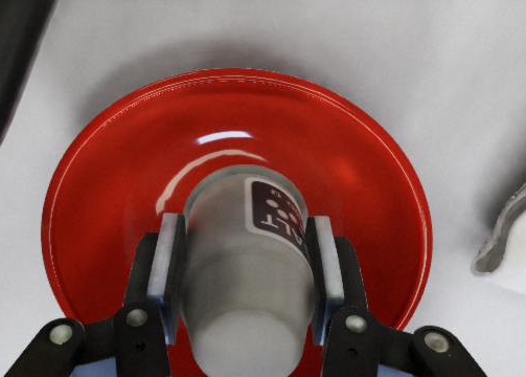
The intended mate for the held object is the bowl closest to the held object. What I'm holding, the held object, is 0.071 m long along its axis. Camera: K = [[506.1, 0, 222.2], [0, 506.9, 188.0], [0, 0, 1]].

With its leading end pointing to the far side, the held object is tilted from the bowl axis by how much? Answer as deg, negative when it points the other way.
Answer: 0.3
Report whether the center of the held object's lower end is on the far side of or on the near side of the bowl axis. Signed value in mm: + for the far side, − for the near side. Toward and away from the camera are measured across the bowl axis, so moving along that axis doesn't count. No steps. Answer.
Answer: -26.2
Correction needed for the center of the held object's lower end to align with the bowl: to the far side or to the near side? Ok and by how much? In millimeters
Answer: Far side, 26.2 mm
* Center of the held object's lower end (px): (245, 220)
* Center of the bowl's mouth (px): (233, 264)
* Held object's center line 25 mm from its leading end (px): (245, 255)
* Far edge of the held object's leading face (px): (243, 273)
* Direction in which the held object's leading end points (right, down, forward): [0.03, -0.40, 0.92]
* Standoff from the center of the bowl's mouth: 11.0 mm
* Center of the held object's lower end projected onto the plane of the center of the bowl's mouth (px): (245, 208)
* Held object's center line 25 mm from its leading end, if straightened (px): (244, 255)
